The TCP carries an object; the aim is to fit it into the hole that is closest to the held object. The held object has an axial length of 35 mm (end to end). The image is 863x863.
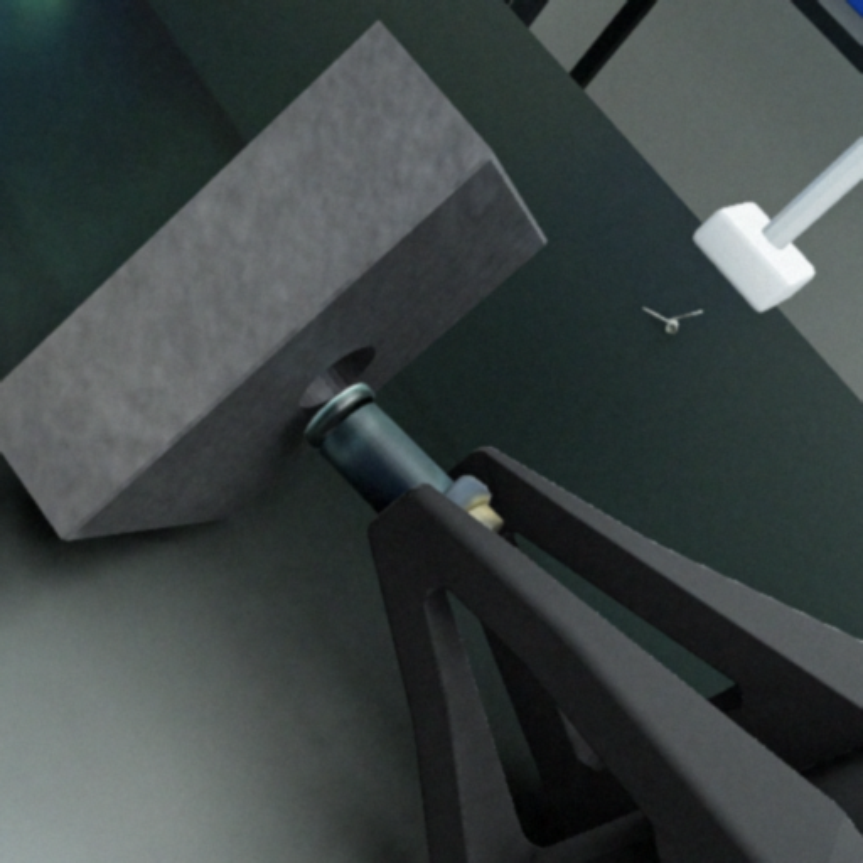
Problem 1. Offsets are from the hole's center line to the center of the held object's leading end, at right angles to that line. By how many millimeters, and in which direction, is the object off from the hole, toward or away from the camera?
3 mm away from the camera

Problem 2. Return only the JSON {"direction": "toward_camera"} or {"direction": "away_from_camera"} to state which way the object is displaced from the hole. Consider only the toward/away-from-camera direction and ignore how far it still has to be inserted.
{"direction": "away_from_camera"}

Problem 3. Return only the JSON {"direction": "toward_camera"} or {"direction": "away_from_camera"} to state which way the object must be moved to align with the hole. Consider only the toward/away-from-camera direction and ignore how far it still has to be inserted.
{"direction": "toward_camera"}

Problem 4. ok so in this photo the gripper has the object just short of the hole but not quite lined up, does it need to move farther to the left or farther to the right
farther to the right

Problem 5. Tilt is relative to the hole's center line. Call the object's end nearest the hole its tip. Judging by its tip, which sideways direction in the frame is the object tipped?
Left

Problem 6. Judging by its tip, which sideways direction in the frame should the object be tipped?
Right
